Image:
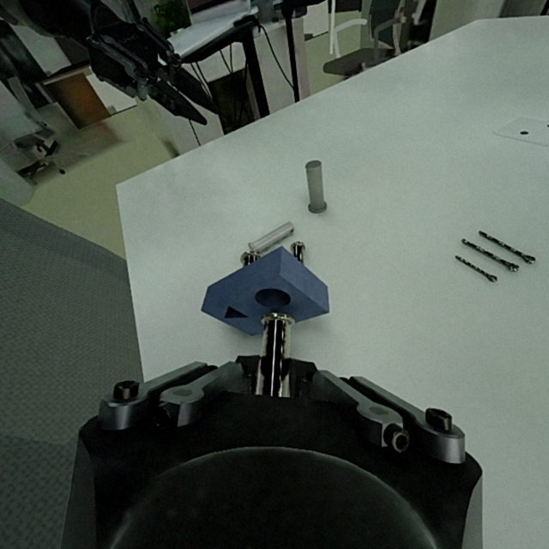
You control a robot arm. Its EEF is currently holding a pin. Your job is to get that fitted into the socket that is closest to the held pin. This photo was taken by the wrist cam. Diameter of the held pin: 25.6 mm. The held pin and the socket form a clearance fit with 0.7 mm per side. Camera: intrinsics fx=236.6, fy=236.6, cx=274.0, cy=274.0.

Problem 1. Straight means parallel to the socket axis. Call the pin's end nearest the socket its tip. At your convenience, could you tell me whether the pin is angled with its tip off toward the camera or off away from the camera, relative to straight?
Toward
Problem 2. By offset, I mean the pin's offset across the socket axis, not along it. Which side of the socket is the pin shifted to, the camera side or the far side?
The far side, 13 mm.
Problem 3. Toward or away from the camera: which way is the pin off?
Away from the camera
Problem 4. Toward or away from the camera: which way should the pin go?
Toward the camera
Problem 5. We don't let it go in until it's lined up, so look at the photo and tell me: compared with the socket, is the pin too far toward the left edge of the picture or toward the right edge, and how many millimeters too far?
Toward the right edge, 5 mm
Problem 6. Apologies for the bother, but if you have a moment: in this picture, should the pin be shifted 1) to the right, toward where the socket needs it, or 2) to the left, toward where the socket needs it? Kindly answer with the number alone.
2
